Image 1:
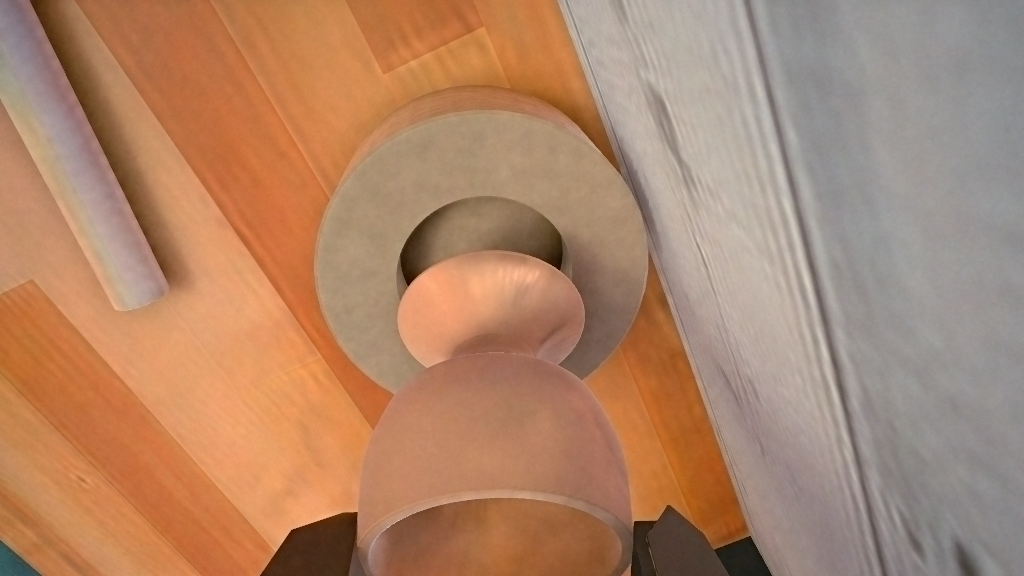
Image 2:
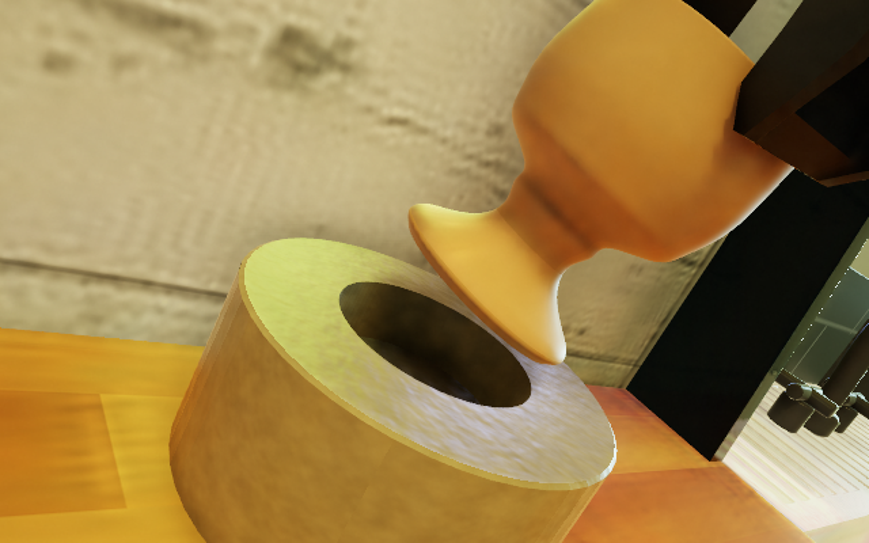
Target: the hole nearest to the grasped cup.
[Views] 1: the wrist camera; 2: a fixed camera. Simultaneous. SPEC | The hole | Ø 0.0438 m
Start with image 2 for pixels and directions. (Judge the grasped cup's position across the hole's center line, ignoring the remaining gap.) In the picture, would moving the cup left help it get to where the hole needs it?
Yes

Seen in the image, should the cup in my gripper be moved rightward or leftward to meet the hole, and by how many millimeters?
Leftward, 2.7 mm

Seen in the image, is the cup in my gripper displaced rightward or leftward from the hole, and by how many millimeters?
Rightward, 2.7 mm

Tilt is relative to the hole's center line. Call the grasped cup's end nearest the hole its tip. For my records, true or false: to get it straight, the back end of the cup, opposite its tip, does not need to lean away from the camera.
True

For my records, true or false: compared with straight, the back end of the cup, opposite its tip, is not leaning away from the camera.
False

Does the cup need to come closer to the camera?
Yes.

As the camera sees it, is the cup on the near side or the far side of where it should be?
the far side

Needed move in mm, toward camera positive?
1.9 mm

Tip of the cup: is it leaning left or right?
Left.
